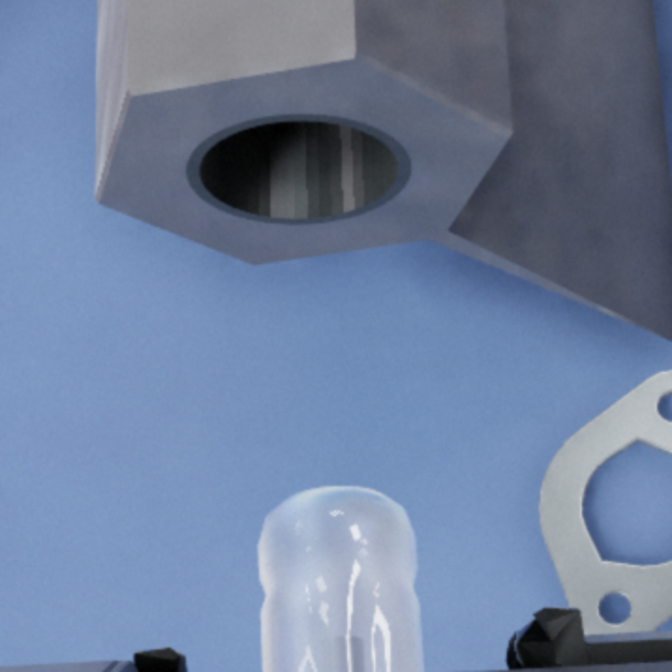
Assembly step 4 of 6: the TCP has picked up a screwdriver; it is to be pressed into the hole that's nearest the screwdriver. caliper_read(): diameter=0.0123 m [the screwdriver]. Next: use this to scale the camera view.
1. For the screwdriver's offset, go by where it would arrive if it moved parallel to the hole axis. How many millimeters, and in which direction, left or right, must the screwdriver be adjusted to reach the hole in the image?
2 mm, left
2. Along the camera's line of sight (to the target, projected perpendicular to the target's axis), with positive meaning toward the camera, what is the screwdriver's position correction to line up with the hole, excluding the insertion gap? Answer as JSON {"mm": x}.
{"mm": -3}
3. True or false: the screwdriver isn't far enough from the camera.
True
